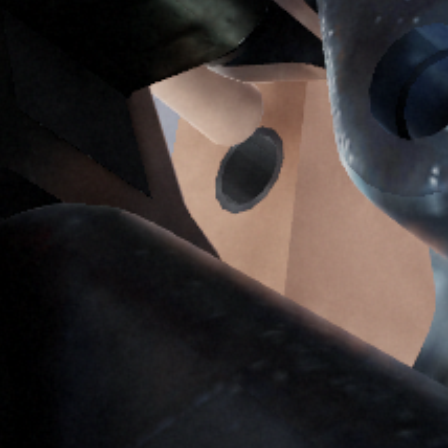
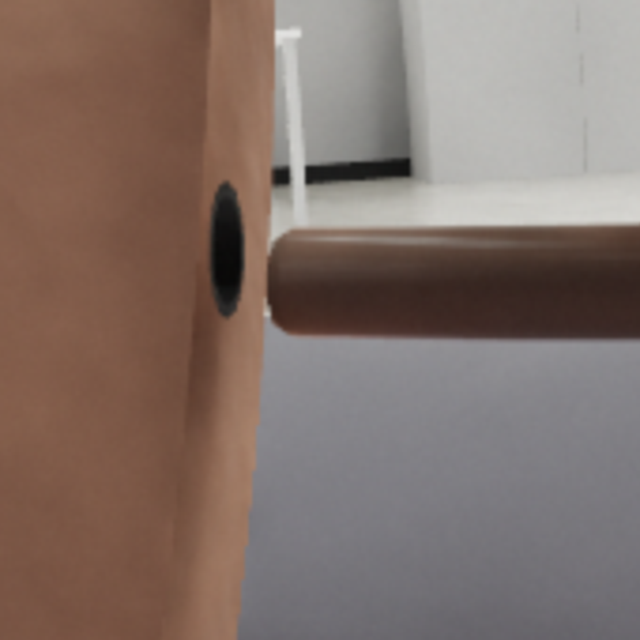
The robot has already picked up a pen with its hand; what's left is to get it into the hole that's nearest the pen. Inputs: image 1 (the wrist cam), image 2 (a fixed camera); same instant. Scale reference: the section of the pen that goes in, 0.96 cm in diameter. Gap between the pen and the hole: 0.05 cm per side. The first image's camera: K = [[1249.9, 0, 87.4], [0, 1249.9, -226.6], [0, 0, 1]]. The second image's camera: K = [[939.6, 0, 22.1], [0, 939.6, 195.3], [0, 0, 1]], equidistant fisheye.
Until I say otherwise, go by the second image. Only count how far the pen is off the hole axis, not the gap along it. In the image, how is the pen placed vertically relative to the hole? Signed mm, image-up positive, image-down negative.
-3 mm
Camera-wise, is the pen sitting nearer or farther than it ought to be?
nearer
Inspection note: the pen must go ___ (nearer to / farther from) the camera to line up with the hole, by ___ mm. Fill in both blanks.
Farther from, 4 mm
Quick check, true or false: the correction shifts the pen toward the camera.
False
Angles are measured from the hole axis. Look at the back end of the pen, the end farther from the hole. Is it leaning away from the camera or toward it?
Toward it
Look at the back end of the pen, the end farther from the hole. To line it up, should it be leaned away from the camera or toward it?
Away
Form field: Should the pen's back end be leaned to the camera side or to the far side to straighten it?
The back end should be leaned 3° to the far side.
